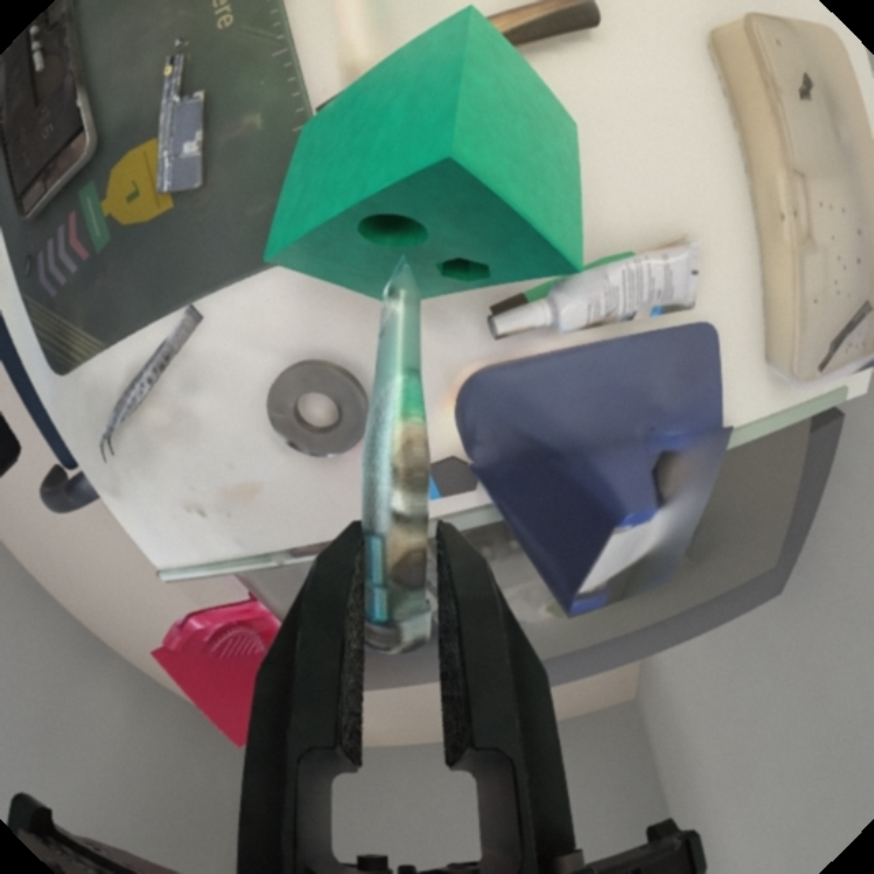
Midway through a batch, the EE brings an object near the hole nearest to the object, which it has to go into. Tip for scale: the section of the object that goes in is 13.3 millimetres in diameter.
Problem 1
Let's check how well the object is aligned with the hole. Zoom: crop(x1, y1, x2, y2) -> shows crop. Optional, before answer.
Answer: crop(240, 150, 590, 500)
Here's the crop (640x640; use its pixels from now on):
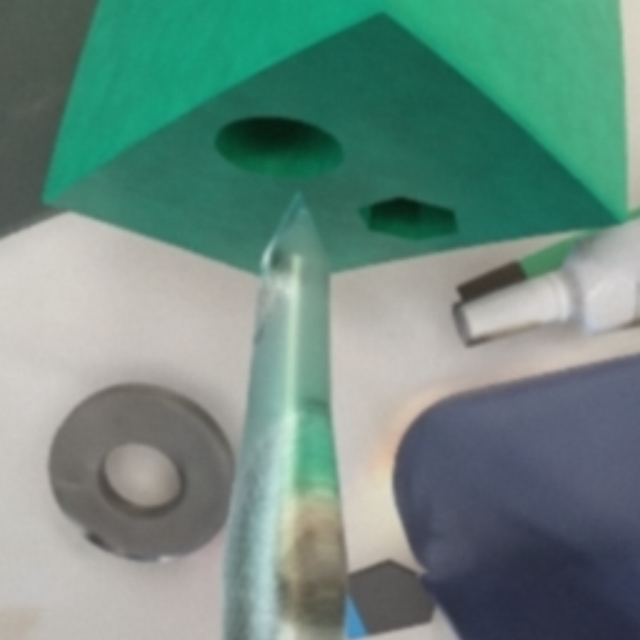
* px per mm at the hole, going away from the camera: 4.0

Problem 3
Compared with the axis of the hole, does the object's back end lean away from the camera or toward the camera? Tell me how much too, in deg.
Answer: away, 6°

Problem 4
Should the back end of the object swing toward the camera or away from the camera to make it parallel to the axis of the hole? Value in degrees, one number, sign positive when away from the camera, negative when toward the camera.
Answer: -6

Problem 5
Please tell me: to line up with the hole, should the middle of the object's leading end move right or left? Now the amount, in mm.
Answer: left, 3.1 mm

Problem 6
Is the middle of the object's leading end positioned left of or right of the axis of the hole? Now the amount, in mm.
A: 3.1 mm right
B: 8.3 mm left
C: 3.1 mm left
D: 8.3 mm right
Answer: A

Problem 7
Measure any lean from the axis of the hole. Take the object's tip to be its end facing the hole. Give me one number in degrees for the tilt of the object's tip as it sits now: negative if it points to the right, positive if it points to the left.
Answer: +5°

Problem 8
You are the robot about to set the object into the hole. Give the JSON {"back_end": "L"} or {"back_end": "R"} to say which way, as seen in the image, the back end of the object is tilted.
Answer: {"back_end": "R"}
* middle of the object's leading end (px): (299, 190)
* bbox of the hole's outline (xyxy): [214, 116, 343, 177]

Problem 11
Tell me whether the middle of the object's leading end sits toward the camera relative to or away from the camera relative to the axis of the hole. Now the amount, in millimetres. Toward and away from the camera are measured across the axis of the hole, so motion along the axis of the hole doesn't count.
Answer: away, 5.2 mm

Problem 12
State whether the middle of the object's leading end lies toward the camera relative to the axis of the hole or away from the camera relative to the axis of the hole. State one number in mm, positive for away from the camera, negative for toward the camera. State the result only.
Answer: 5.2
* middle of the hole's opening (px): (279, 149)
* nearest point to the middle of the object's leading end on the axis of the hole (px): (276, 167)
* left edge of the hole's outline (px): (214, 142)
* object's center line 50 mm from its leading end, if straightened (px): (249, 614)
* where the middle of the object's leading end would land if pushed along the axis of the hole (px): (302, 172)
